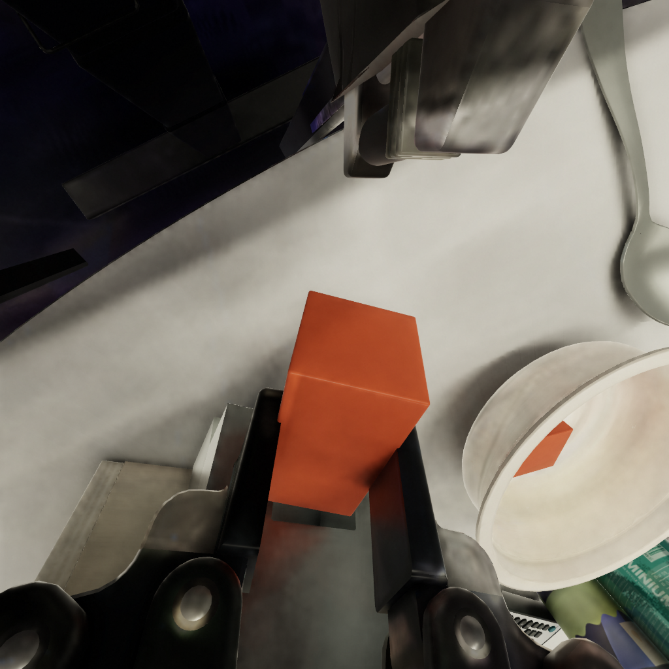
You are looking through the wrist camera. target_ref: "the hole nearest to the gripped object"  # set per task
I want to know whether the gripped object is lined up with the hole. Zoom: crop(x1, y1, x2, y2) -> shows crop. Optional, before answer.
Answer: crop(160, 300, 480, 620)
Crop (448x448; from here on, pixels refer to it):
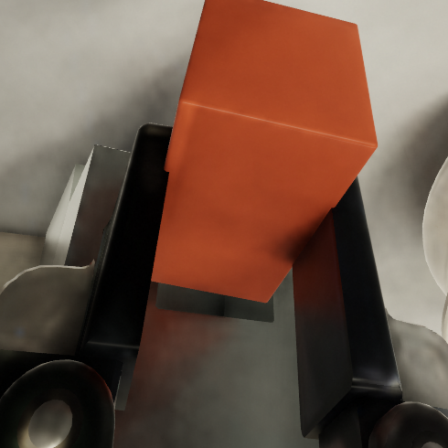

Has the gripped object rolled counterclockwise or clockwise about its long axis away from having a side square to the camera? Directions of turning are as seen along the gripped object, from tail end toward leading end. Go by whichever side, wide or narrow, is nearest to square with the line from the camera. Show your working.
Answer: Across its leading end, its midline runs from (154, 218) to (270, 241)
Square to the camera, that would run from (159, 205) to (268, 254)
So it's rolled about 13° counterclockwise
Final answer: counterclockwise

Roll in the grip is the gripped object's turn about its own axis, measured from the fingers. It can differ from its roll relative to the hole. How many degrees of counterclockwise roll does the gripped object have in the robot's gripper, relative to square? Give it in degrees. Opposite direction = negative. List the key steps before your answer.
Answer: Across its leading end, its midline runs from (154, 218) to (270, 241)
Square in the fingers, that would run from (153, 220) to (270, 239)
So it's rolled about 3° clockwise
Final answer: -3

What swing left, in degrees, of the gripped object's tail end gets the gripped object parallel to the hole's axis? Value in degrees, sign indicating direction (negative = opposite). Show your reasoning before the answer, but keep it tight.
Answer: Leading end at (212, 230)
50 mm back along its center line: (268, 94)
If it were straight, that would be at (322, 126)
The difference has a component of 50.1 px left
At about 5.2 px/mm, that's 50.1 / 5.2 = 9.6 mm
Its tail end leans asin(9.6 / 50) = 11° that way, so its leading end points right
Final answer: -11

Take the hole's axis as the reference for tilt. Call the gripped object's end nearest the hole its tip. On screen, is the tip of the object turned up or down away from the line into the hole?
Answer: down

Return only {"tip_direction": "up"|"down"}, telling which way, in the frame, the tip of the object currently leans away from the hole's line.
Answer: {"tip_direction": "down"}

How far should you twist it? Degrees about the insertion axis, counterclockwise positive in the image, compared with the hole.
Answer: +7

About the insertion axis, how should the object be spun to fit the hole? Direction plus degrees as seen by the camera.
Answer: CCW 7°

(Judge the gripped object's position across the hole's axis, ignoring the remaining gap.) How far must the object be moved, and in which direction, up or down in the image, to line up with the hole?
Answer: 1.7 mm down

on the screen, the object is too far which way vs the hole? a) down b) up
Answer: b
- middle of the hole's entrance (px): (219, 249)
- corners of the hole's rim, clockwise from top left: (170, 183), (269, 204), (274, 322), (155, 308)
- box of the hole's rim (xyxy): [155, 183, 274, 322]
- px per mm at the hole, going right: 3.7
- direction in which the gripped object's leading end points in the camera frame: [-0.24, 0.73, 0.64]

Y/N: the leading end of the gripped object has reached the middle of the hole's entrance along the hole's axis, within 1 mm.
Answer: no
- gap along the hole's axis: 7.0 mm
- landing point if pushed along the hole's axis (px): (202, 240)
